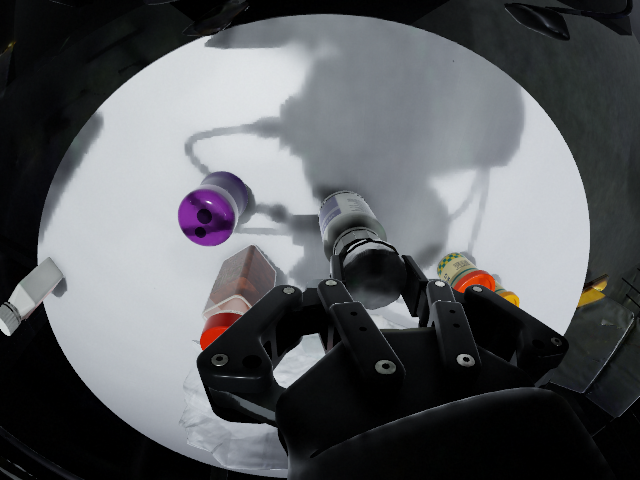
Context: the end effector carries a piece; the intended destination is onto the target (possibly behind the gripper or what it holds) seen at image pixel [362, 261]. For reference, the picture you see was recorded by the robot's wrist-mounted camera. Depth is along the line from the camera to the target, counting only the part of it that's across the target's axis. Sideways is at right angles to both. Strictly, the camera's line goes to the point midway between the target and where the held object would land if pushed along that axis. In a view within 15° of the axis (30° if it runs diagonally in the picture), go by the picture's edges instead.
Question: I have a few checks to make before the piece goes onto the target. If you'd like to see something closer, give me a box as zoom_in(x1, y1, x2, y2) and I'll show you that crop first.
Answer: zoom_in(310, 220, 420, 330)
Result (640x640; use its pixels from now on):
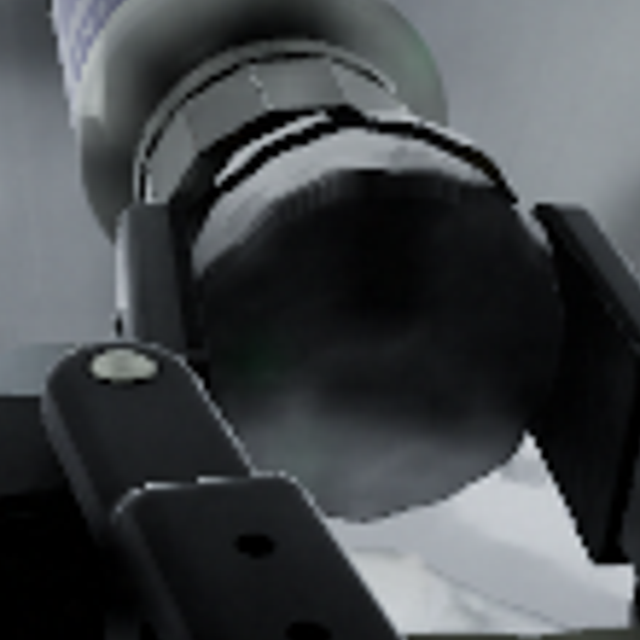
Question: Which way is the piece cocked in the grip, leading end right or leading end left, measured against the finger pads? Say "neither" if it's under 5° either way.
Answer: neither
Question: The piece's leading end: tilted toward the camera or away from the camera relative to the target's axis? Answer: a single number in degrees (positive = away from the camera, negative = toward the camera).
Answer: 10.6
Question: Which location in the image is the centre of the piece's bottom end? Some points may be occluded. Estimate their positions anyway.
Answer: (353, 292)
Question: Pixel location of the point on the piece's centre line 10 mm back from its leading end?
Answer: (370, 331)
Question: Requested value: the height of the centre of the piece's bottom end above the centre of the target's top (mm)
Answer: 13.1 mm
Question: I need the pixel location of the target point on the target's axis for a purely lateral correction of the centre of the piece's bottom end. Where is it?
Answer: (330, 304)
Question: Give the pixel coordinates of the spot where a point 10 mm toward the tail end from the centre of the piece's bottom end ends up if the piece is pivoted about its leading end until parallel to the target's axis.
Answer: (375, 346)
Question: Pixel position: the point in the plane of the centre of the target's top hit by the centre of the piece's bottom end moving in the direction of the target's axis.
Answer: (326, 228)
